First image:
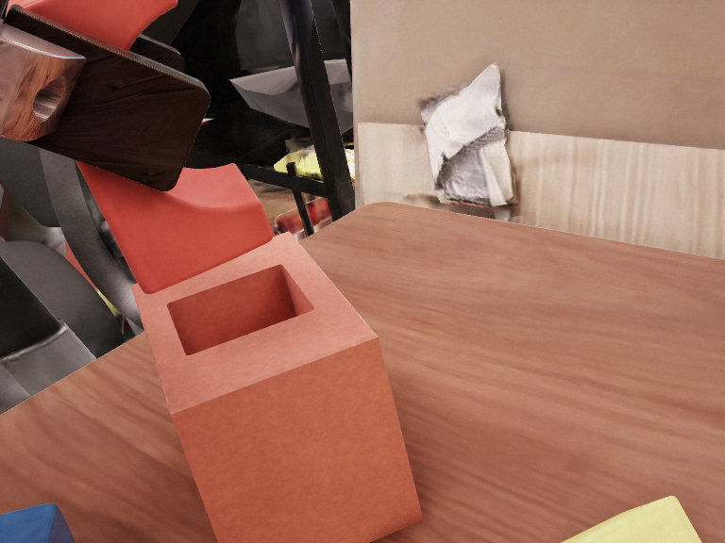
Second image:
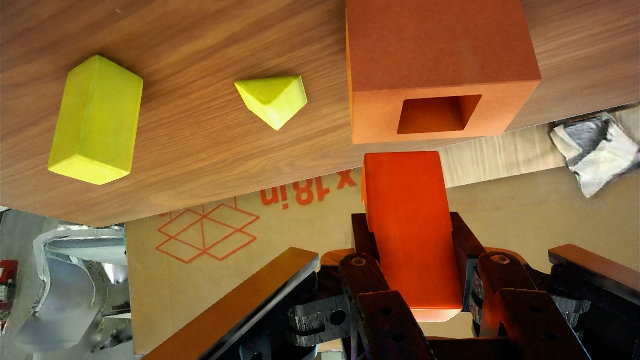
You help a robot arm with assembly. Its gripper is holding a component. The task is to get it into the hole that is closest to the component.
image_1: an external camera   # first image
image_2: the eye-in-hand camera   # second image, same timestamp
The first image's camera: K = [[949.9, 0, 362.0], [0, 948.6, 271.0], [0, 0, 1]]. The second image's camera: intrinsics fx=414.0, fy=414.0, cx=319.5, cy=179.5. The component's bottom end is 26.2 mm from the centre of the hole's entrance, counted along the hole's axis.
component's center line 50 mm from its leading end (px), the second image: (410, 287)
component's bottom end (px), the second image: (396, 167)
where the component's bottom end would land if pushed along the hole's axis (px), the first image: (235, 348)
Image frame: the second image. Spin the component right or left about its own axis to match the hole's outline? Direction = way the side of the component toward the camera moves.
left
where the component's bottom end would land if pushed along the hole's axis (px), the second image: (390, 113)
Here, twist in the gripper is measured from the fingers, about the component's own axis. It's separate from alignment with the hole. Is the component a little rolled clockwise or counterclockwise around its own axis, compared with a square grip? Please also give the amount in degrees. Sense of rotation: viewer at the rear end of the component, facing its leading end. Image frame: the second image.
0°
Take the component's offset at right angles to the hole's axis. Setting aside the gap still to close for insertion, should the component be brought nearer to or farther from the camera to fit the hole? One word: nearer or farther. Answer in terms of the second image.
farther
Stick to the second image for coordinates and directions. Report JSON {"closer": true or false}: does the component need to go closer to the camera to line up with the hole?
{"closer": false}
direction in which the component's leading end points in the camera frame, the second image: [-0.01, -0.89, 0.46]
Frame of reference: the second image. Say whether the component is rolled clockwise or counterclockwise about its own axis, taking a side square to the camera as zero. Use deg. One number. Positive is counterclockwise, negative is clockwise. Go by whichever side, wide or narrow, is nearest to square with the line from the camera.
-10
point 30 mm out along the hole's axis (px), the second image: (445, 177)
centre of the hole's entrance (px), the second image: (435, 116)
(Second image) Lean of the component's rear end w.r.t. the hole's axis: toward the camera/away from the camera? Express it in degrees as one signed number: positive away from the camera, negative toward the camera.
-6
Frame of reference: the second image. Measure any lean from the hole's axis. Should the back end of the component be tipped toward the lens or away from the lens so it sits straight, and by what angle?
Away from the lens, 6°
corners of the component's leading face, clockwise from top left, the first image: (133, 249), (250, 198), (277, 242), (146, 300)
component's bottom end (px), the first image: (202, 245)
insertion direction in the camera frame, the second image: [-0.03, -0.93, 0.36]
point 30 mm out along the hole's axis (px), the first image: (202, 196)
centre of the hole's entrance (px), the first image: (237, 306)
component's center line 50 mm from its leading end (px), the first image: (101, 25)
